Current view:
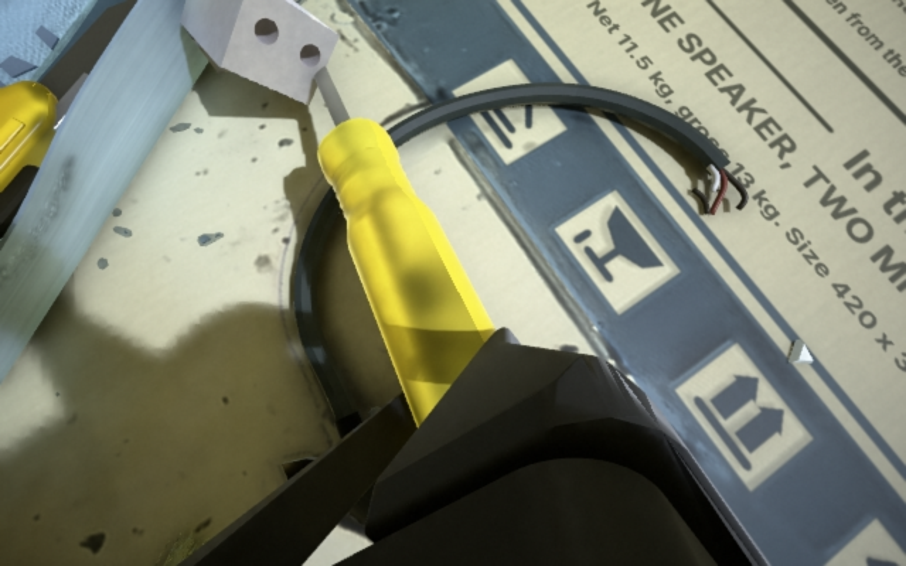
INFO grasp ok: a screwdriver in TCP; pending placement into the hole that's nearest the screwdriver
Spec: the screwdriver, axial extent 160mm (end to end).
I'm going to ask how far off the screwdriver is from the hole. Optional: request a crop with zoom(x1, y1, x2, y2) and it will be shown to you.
zoom(250, 0, 400, 150)
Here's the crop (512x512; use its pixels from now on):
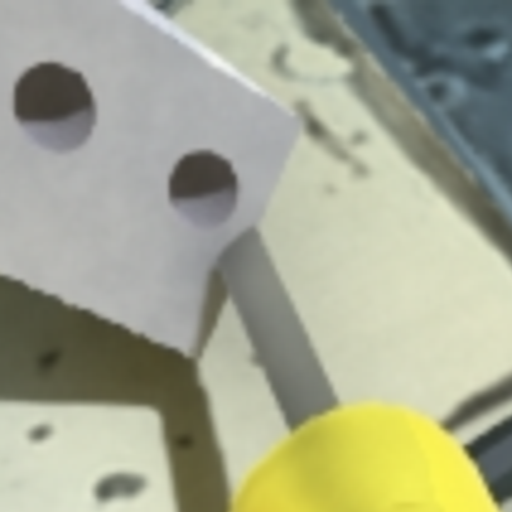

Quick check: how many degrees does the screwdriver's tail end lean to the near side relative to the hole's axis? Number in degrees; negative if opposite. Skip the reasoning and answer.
3

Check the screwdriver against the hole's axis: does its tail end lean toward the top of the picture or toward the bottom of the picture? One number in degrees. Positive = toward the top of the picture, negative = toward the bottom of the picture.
-15

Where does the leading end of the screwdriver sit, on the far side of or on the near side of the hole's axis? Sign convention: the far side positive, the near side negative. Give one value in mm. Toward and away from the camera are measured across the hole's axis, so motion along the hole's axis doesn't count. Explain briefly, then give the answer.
Leading end at [235, 243], hole at [204, 190]
Gap along the axis ≈ 3.1 mm
Pushed straight in, it lands at [222, 232]
Its miss has a component of 39.1 px to the far side
Scale that way ≈ 8.65 px/mm
Offset = 39.1 / 8.65 = 4.5 mm
=> 4.5

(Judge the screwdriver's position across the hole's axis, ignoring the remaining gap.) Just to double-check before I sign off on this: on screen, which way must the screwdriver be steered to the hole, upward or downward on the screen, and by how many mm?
Upward, 2.2 mm

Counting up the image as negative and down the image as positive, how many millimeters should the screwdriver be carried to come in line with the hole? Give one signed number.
-2.2 mm

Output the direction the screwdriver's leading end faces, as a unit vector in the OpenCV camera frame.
[-0.41, -0.81, 0.42]

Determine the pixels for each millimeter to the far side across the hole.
8.9

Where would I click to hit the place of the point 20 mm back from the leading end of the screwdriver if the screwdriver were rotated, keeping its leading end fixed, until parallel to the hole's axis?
[320, 318]
